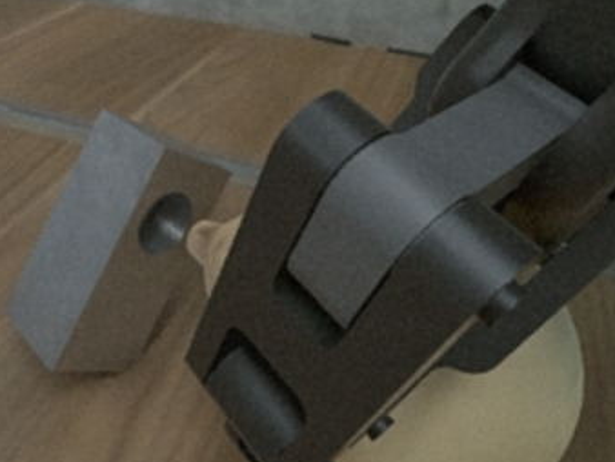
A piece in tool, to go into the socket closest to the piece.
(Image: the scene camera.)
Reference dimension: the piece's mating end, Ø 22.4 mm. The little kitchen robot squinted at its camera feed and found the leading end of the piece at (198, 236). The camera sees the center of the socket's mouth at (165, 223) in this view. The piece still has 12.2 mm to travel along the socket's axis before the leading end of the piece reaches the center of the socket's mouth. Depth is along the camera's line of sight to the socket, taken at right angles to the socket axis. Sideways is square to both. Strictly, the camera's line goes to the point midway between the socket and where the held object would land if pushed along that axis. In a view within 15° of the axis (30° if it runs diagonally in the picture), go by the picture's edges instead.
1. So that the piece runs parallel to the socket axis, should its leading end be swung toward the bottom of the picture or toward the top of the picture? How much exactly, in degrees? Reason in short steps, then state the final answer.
Leading end at (198, 236)
50 mm back along its center line: (323, 303)
If it were straight, that would be at (322, 327)
The difference has a component of 20.0 px toward the top of the picture
At about 3.75 px/mm, that's 20.0 / 3.75 = 5.3 mm
Its rear end leans asin(5.3 / 50) = 6° that way, so its leading end points toward the bottom of the picture
Final answer: up, 6 degrees
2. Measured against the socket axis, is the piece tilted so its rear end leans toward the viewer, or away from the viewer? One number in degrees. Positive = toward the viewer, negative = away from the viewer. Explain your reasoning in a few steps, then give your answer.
Leading end at (198, 236)
50 mm back along its center line: (323, 303)
If it were straight, that would be at (322, 327)
The difference has a component of 10.0 px toward the viewer
At about 1.6 px/mm, that's 10.0 / 1.6 = 6.2 mm
Its rear end leans asin(6.2 / 50) = 7° that way, so its leading end points away from the viewer
Final answer: 7
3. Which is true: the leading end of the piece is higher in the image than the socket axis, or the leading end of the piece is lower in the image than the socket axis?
higher
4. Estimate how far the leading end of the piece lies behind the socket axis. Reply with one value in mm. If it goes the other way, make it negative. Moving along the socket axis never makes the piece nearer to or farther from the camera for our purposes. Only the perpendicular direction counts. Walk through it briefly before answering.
Leading end at (198, 236), socket at (165, 223)
Gap along the axis ≈ 12.2 mm
Pushed straight in, it lands at (174, 219)
Its miss has a component of 4.6 px away from the viewer
Scale that way ≈ 1.84 px/mm
Offset = 4.6 / 1.84 = 2.5 mm
Final answer: 2.5
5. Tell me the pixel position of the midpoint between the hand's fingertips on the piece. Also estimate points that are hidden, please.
(364, 368)
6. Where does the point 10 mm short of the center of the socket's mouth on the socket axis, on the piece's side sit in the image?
(185, 238)
